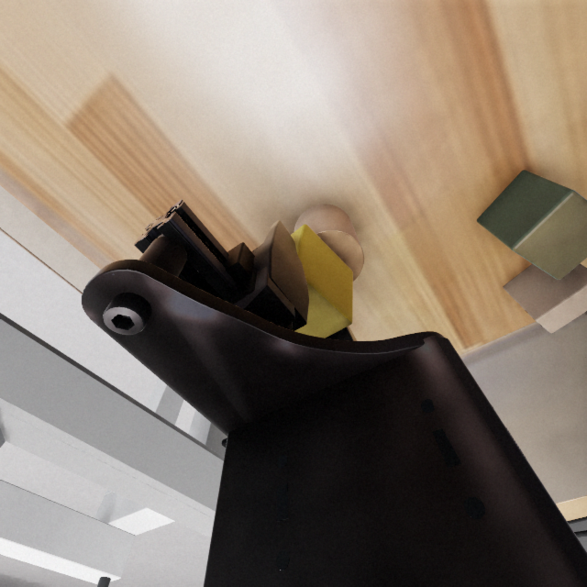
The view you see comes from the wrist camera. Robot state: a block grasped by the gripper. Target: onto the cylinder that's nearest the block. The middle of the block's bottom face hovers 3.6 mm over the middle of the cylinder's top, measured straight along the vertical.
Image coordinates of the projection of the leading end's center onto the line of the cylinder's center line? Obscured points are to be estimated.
[330, 267]
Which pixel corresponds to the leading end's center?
[302, 267]
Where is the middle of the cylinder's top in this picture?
[329, 263]
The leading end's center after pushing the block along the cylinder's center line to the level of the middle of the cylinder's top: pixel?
[302, 263]
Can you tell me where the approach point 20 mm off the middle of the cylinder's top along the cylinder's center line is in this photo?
[335, 291]
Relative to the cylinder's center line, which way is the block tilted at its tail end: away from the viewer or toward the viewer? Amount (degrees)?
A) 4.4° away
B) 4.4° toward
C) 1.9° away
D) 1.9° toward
A
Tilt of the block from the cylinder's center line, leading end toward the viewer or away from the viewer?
toward
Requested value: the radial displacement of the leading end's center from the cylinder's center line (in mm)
11.1 mm
